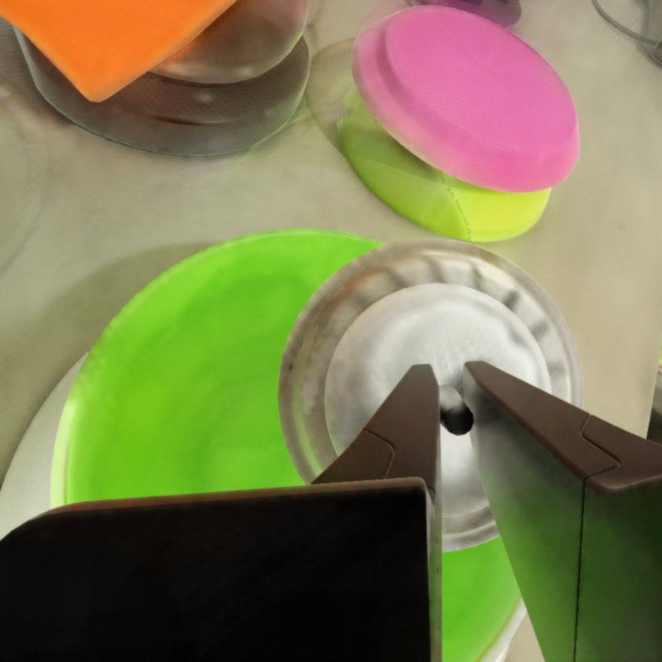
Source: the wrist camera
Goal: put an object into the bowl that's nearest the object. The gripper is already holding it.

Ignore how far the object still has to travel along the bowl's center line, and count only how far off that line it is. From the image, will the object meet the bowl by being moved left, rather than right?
Yes
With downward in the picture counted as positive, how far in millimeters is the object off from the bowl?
+2.7 mm
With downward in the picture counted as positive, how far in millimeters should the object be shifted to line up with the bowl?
-2.7 mm
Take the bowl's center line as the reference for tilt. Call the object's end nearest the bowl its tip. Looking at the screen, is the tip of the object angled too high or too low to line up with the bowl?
Too high
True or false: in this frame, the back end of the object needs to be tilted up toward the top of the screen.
True
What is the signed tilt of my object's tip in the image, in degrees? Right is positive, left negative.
15.0°
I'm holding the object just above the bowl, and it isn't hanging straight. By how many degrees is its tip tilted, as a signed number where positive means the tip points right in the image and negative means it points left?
15.0°
